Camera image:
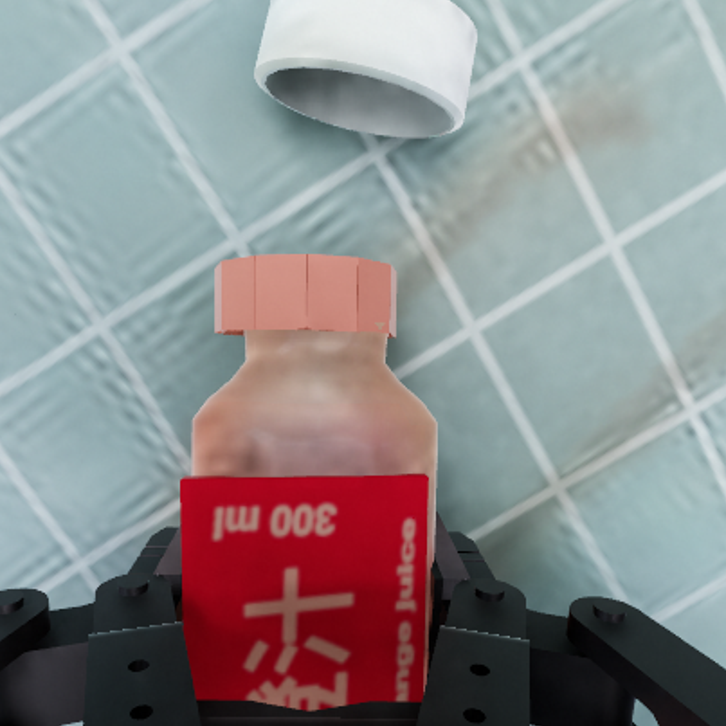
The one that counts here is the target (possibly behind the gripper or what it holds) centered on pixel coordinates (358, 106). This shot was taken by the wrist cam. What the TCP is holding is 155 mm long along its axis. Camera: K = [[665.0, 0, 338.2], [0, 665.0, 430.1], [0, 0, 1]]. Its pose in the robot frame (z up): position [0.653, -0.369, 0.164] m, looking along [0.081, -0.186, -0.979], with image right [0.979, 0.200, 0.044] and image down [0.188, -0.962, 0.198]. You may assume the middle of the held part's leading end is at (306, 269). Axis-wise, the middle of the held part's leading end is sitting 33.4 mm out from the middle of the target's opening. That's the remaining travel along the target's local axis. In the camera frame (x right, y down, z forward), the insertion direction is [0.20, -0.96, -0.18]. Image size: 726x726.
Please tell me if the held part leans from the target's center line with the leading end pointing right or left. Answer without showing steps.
left
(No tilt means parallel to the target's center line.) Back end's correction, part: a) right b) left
b
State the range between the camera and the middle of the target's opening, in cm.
14.7 cm
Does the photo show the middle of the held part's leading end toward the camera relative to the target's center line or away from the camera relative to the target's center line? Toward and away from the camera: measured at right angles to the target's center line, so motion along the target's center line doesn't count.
toward
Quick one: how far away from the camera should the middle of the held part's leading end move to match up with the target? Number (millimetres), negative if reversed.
5
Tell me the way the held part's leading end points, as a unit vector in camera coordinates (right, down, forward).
[0.02, -1.00, -0.09]
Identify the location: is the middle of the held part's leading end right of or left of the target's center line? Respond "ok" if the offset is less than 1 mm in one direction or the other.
left
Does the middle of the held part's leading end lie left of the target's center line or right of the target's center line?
left
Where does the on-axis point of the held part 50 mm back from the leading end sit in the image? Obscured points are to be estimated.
(303, 515)
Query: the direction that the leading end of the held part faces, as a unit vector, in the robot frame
[-0.18, 0.98, -0.11]
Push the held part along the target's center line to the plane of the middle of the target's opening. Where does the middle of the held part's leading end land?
(339, 93)
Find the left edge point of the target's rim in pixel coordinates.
(264, 84)
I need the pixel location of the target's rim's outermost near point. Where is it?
(366, 74)
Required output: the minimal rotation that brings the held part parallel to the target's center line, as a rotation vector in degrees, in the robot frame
[6, 0, -10]
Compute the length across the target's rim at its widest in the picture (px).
188 px
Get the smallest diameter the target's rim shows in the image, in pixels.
56 px
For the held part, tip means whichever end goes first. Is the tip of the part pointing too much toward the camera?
No
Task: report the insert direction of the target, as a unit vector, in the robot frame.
[0.00, 1.00, 0.00]
